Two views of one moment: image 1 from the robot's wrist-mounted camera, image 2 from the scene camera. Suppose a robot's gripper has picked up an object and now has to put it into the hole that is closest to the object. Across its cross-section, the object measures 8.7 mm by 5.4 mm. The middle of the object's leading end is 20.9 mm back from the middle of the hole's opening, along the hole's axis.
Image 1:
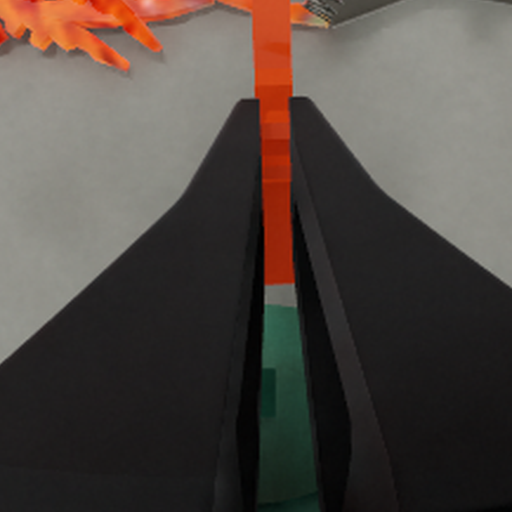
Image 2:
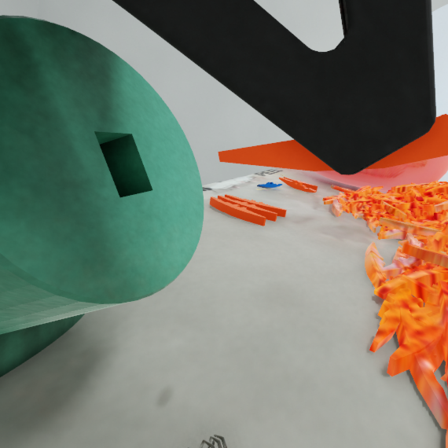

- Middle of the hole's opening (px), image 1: [250, 392]
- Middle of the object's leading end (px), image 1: [278, 281]
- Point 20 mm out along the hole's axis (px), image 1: [244, 305]
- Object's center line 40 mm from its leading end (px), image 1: [271, 35]
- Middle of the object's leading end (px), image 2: [226, 156]
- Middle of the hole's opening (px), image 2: [126, 163]
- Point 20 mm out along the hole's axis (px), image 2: [225, 132]
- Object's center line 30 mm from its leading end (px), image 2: [419, 129]
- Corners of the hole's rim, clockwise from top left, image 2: [94, 131], [131, 133], [152, 190], [120, 197]
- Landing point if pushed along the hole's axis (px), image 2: [111, 191]
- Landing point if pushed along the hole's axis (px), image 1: [281, 373]
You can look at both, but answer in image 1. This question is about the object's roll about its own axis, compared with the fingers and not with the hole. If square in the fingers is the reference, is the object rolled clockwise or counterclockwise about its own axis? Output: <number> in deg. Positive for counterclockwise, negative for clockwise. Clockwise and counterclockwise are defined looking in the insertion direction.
-0.3
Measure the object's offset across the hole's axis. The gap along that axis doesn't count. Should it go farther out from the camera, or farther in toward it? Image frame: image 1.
Farther in toward the camera, 4.4 mm.
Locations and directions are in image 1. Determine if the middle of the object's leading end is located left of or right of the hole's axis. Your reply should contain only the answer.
Right
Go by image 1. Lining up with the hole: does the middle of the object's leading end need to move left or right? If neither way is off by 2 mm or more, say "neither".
Left
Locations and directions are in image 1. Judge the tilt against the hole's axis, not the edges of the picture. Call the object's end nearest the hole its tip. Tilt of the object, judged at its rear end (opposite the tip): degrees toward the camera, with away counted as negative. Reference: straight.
-8.3°
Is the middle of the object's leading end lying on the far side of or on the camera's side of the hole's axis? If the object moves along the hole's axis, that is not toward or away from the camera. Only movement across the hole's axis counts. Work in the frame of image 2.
Camera's side
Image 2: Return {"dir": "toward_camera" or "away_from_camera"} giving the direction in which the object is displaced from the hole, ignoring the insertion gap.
{"dir": "toward_camera"}
